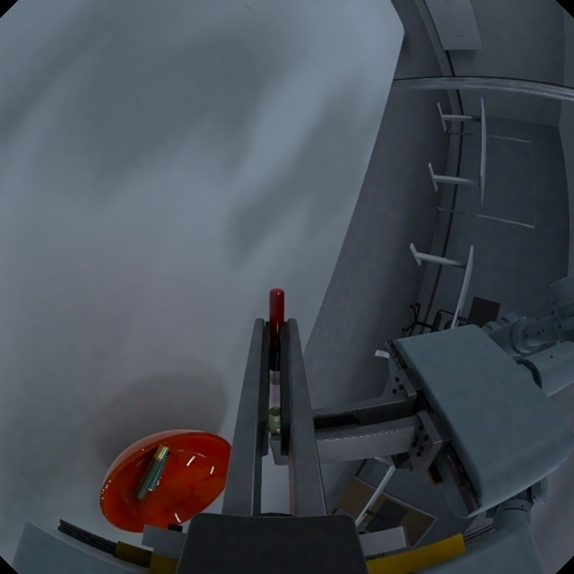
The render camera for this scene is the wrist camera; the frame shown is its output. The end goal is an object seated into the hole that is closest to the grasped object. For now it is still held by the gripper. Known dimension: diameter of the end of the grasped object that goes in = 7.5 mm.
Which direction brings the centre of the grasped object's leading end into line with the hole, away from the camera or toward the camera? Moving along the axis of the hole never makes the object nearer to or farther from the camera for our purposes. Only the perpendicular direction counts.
Toward
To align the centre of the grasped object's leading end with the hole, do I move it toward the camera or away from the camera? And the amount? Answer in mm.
Toward, 2 mm
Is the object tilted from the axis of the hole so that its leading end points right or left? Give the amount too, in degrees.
Left, 5°
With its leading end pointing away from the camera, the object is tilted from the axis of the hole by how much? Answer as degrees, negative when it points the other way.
2
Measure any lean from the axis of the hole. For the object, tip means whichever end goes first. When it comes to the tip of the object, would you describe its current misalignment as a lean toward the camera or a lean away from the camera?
Away
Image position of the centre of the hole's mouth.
[275, 411]
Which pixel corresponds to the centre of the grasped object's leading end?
[276, 405]
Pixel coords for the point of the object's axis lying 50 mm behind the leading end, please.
[276, 332]
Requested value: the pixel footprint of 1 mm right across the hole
1.8
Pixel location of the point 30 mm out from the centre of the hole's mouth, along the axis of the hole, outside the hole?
[269, 372]
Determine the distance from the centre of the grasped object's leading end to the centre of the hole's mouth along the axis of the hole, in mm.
3 mm
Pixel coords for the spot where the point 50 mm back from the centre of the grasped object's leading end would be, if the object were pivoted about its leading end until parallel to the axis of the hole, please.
[266, 331]
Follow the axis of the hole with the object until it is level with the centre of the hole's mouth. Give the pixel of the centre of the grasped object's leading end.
[276, 408]
